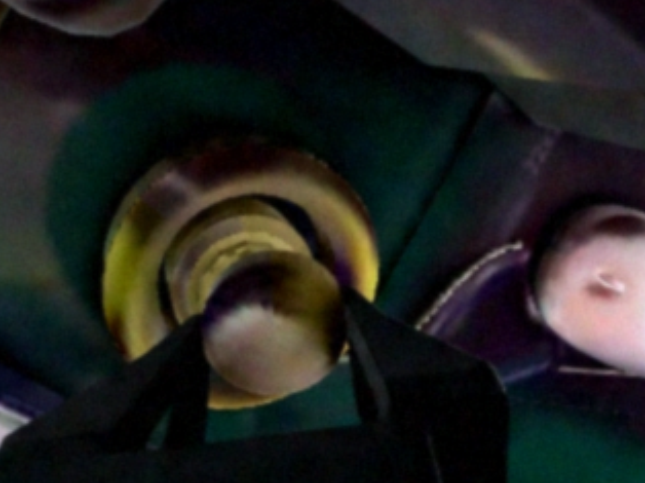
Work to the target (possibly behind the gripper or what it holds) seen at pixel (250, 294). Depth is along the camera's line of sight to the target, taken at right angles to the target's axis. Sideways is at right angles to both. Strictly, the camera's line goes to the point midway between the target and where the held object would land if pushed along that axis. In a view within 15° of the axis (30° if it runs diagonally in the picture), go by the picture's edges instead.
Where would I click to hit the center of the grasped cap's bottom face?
(275, 315)
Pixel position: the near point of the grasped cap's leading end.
(244, 255)
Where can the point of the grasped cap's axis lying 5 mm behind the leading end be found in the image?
(275, 324)
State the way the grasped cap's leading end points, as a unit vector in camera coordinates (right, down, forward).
[-0.08, -0.24, 0.97]
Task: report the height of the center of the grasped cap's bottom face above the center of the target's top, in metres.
0.033 m
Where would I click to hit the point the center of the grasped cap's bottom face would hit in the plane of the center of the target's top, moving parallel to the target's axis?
(252, 274)
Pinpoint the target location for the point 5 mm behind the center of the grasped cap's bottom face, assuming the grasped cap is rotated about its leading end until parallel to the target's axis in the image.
(280, 323)
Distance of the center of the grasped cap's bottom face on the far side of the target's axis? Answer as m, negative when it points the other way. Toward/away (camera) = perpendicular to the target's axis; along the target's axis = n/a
-0.006
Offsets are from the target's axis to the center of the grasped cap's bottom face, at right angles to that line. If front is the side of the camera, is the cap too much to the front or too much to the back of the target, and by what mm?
Too much to the front, 6 mm.
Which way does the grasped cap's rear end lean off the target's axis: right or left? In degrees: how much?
Left, 14.7 degrees
